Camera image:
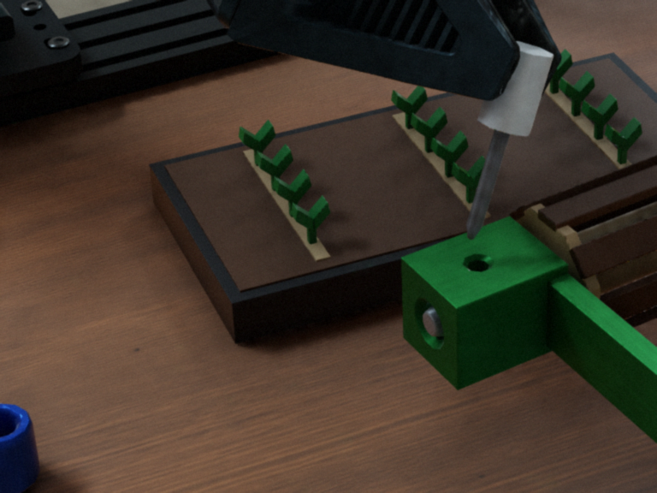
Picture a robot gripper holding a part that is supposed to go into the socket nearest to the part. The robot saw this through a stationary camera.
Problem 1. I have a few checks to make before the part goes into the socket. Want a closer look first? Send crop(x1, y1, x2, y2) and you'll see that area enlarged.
crop(380, 110, 570, 300)
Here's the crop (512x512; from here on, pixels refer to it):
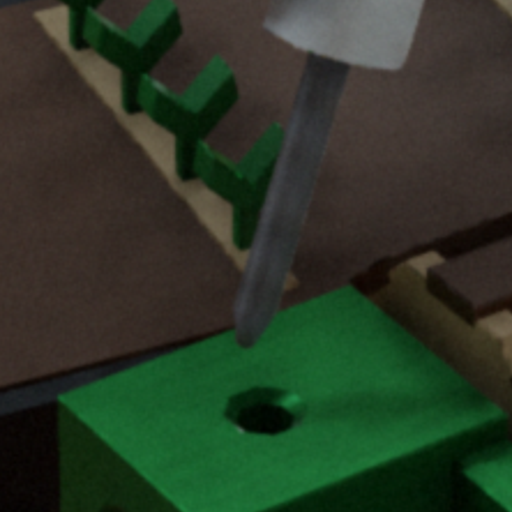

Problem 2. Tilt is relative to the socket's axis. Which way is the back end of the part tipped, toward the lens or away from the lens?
Away from the lens

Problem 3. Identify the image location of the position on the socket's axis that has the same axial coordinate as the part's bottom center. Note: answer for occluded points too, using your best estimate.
(265, 357)

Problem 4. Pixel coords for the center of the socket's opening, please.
(265, 410)

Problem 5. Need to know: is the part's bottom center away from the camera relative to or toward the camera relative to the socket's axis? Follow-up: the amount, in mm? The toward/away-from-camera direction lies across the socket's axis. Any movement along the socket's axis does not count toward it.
1.8 mm away

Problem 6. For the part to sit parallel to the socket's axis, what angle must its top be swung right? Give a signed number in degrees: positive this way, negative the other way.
-16.1

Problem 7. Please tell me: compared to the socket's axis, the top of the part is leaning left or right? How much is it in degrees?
16.1° right

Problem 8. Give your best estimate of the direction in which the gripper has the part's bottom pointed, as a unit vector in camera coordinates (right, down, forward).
[-0.26, 0.93, 0.28]

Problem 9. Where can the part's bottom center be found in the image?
(243, 346)

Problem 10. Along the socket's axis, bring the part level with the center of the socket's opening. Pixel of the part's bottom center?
(243, 400)
